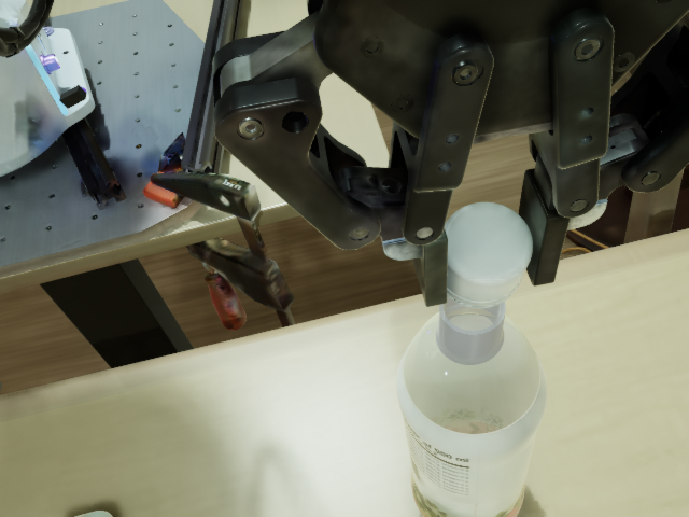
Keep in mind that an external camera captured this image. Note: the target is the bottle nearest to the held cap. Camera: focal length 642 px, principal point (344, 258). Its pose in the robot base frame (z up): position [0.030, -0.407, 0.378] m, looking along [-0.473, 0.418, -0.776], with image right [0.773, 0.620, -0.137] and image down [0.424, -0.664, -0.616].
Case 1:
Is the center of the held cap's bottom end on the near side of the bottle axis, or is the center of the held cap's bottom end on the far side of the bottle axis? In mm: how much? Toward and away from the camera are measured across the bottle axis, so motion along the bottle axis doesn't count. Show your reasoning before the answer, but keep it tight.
Lower end at (477, 267), bottle at (472, 306)
Gap along the axis ≈ 22.2 mm
Pushed straight on, it lands at (476, 302)
Its miss has a component of 4.0 px to the far side
Scale that way ≈ 2.19 px/mm
Offset = 4.0 / 2.19 = 1.8 mm
Answer: 1.8 mm to the far side

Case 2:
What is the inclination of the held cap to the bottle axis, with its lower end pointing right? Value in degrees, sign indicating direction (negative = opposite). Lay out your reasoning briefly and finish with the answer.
Lower end at (477, 267)
20 mm back along its center line: (483, 243)
If it were straight, that would be at (478, 230)
The difference has a component of 5.0 px right
At about 3.12 px/mm, that's 5.0 / 3.12 = 1.6 mm
Its top leans asin(1.6 / 20) = 5° that way, so its lower end points left
Answer: -5

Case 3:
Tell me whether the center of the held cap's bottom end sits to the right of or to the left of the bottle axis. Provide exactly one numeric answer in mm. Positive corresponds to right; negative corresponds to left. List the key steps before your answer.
Lower end at (477, 267), bottle at (472, 306)
Gap along the axis ≈ 22.2 mm
Pushed straight on, it lands at (476, 302)
Its miss has a component of 3.5 px right
Scale that way ≈ 2.69 px/mm
Offset = 3.5 / 2.69 = 1.3 mm
Answer: +1.3

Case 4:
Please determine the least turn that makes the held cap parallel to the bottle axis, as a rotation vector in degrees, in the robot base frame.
[-11, -11, 0]

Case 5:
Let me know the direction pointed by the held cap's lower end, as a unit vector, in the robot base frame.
[-0.20, 0.18, -0.96]

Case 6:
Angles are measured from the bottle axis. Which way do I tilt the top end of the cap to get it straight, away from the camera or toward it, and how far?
Away from the camera, 15 degrees

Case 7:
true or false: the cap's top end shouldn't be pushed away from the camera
false

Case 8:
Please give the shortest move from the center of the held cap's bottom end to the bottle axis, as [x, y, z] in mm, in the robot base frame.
[-0.2, -2.2, 0.0]

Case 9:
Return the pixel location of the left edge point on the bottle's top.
(439, 304)

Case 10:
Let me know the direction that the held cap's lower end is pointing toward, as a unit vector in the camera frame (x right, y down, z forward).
[0.09, 0.39, 0.92]

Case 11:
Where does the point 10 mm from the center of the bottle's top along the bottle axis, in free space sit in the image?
(472, 291)

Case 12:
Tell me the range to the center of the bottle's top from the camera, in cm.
24.9 cm

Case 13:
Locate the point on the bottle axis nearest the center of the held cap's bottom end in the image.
(473, 271)
